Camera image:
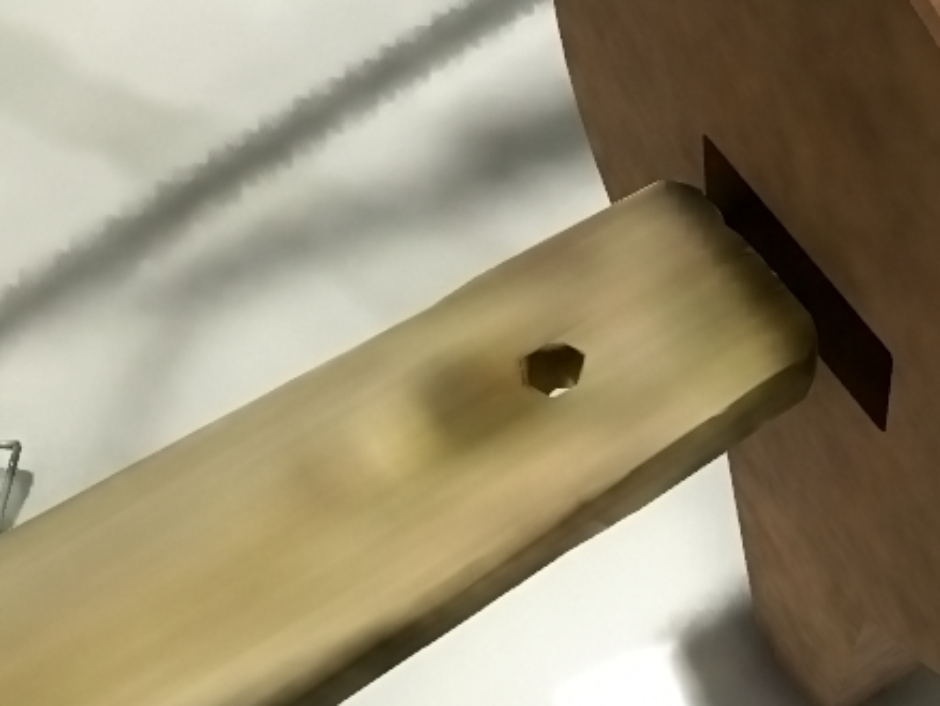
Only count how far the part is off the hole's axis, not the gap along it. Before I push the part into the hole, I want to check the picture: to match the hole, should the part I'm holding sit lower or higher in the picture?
lower
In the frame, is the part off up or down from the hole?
up
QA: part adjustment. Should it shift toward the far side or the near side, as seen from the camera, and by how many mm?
Near side, 0.8 mm
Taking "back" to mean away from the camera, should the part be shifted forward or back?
forward
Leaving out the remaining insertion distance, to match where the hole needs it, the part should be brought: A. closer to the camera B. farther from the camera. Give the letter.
A
